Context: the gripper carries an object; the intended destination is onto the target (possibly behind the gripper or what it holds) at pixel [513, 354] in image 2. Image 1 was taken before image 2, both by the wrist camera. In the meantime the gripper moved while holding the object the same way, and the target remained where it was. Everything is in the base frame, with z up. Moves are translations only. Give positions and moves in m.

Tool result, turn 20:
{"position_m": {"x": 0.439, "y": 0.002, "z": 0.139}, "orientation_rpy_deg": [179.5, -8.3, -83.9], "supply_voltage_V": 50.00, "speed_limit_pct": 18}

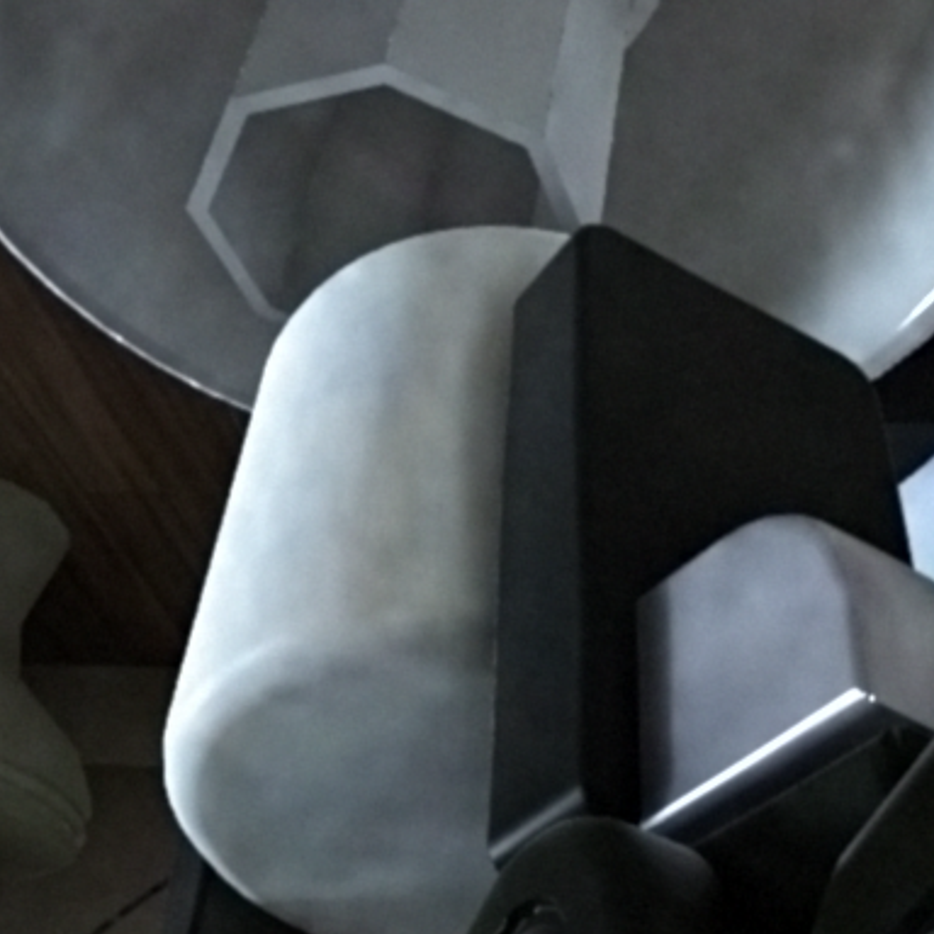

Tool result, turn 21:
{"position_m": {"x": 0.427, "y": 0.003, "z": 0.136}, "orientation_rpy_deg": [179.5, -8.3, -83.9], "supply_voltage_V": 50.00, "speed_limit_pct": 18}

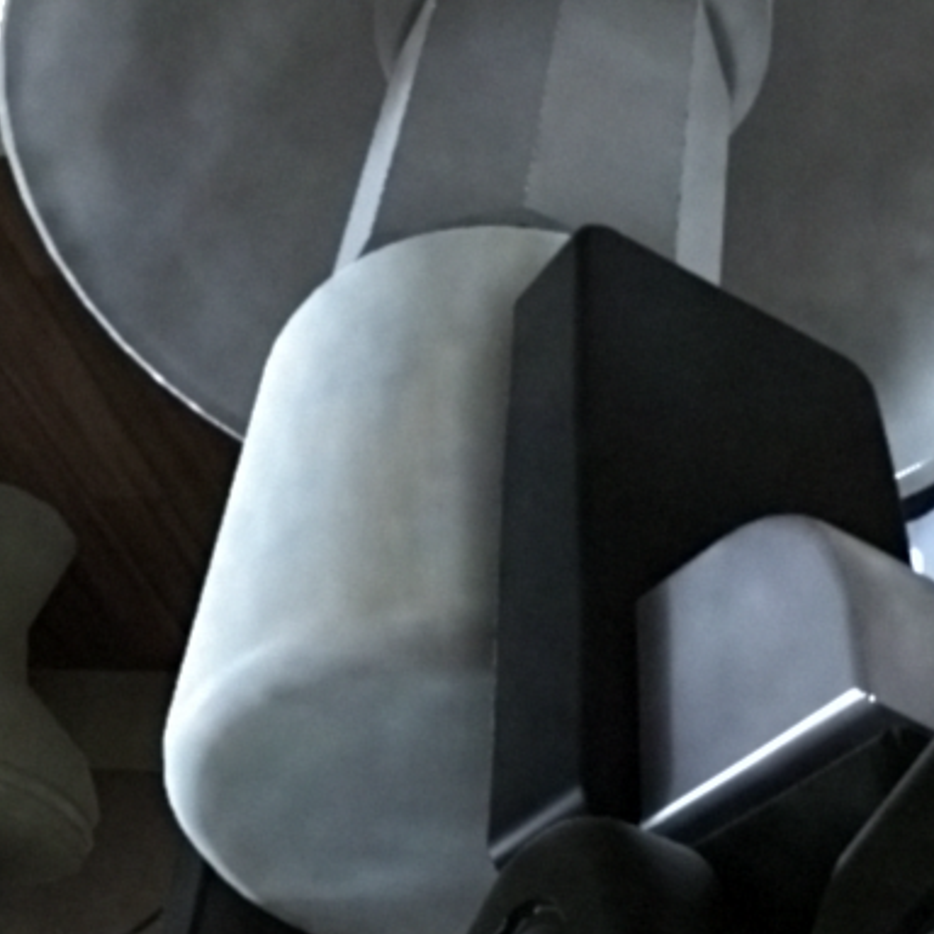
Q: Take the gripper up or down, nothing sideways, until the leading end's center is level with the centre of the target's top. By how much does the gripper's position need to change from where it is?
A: {"x": 0.000, "y": 0.000, "z": -0.005}

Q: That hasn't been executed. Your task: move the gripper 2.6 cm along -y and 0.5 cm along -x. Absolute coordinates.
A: {"x": 0.422, "y": -0.023, "z": 0.136}

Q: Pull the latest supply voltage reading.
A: 50.00 V

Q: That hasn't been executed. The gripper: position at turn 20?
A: {"x": 0.439, "y": 0.002, "z": 0.139}
